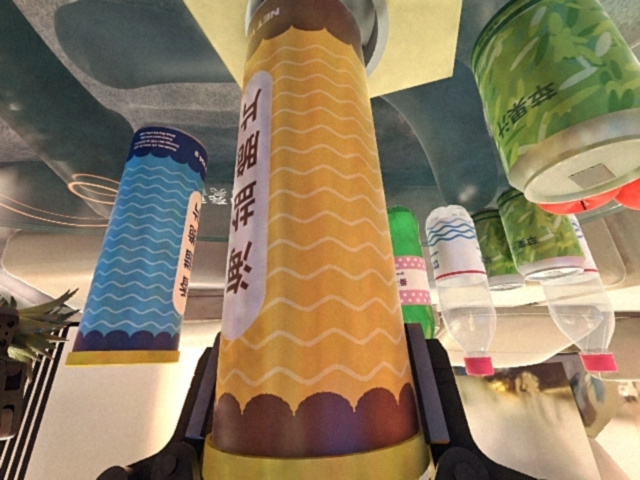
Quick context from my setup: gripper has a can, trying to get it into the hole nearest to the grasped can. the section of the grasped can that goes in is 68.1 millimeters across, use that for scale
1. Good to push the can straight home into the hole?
Not yet. Shift the can 7.7 mm right and 5.0 mm towards the camera. Then push it straight in.
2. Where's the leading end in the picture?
[304, 52]
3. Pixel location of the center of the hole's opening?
[317, 41]
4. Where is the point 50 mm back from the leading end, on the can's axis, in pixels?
[306, 115]
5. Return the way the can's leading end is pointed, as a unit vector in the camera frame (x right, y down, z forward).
[-0.04, -0.92, 0.39]
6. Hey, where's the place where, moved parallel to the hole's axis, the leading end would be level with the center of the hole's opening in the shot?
[304, 50]
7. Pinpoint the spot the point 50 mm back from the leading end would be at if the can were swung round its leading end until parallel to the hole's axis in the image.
[304, 115]
